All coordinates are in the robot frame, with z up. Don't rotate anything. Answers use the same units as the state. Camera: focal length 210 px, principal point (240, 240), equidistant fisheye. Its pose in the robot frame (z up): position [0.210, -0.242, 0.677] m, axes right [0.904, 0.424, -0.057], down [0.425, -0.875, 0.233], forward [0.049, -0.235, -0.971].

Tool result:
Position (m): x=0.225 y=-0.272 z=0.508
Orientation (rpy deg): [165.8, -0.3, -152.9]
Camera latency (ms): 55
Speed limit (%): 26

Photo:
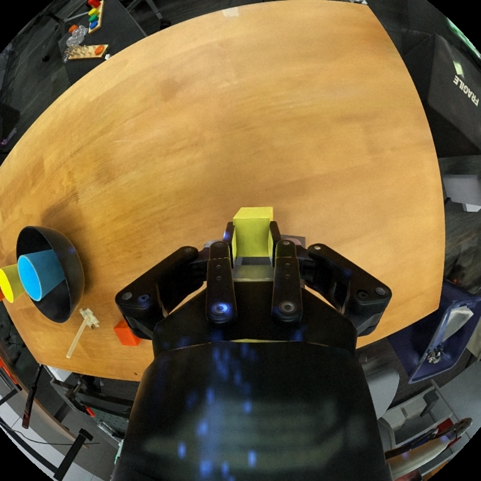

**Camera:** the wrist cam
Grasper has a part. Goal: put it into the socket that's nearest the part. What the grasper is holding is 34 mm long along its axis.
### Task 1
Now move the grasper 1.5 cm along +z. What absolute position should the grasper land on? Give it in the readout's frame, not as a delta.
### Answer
x=0.225 y=-0.272 z=0.523

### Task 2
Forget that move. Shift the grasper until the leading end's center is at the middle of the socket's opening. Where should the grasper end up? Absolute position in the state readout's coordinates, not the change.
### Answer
x=0.227 y=-0.275 z=0.506
